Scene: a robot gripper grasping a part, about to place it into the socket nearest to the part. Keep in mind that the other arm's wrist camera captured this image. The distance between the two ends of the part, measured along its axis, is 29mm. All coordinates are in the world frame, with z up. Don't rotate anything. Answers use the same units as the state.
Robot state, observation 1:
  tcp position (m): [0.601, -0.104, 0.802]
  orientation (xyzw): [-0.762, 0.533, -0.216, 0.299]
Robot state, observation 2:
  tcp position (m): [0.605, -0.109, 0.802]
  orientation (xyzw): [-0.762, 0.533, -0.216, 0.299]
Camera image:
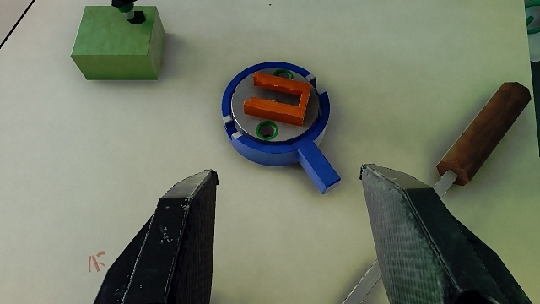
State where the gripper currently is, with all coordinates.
[0.605, -0.109, 0.802]
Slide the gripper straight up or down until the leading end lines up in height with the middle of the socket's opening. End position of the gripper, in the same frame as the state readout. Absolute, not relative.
[0.605, -0.109, 0.799]
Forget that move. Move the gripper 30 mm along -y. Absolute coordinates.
[0.605, -0.139, 0.802]
